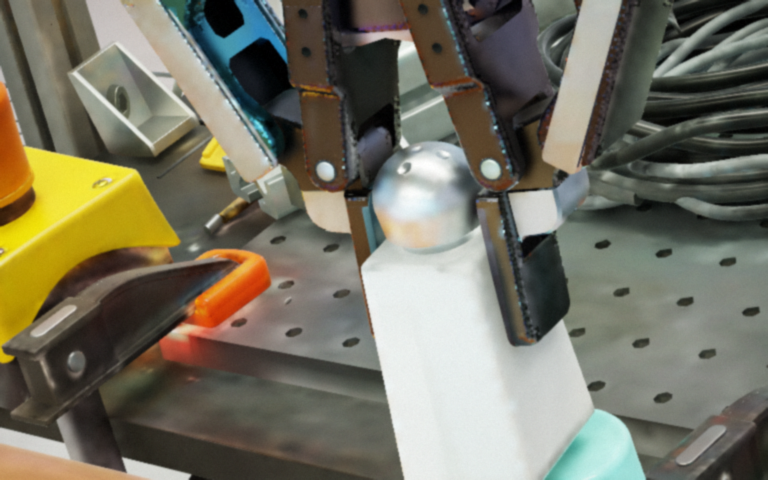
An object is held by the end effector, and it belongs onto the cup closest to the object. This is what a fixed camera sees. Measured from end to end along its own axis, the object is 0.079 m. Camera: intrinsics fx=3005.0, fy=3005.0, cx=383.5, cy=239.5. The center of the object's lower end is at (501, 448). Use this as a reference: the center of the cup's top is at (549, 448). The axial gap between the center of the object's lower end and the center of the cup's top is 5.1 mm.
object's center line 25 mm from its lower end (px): (475, 357)
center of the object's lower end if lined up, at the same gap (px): (544, 430)
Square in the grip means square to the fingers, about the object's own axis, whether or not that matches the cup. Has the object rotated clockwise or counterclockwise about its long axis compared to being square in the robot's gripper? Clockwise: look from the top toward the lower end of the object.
clockwise
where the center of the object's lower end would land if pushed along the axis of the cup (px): (506, 466)
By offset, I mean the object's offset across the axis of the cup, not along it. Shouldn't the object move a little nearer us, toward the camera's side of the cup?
No
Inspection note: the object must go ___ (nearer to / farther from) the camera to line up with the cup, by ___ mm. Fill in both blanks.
Farther from, 2.8 mm
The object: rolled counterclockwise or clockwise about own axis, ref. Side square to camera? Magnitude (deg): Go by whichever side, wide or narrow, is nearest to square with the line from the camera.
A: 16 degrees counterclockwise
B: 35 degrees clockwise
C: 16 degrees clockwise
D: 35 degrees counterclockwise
B
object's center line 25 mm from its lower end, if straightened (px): (475, 358)
